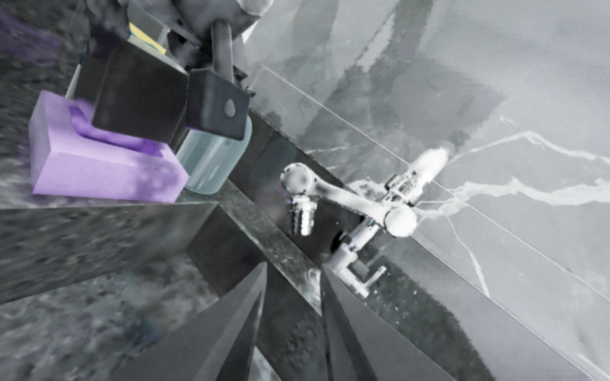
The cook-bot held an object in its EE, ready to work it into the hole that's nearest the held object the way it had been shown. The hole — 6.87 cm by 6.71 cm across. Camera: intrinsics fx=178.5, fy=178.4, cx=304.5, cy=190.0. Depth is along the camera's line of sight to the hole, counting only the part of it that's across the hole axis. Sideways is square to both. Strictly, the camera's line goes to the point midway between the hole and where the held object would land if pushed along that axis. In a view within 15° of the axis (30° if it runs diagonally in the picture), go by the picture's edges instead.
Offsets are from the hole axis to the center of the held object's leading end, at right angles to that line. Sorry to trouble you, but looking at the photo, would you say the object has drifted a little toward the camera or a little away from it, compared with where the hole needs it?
away
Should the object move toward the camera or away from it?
toward
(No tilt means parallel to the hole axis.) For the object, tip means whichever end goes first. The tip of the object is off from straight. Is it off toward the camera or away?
away
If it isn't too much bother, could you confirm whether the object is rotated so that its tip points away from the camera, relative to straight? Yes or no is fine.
Yes
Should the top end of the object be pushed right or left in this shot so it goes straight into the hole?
Right.
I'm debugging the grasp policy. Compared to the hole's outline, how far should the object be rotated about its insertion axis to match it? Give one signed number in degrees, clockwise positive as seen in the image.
7°
